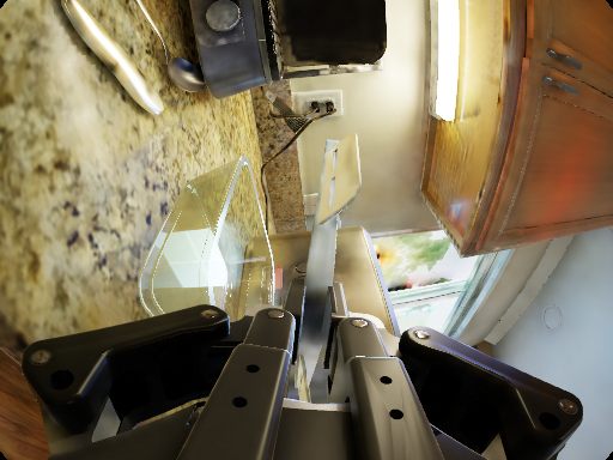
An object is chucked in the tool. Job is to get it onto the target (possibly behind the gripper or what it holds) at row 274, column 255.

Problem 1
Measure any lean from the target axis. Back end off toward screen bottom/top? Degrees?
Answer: Toward screen bottom, 13°
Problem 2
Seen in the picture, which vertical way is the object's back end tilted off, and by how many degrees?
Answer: Down, 13°
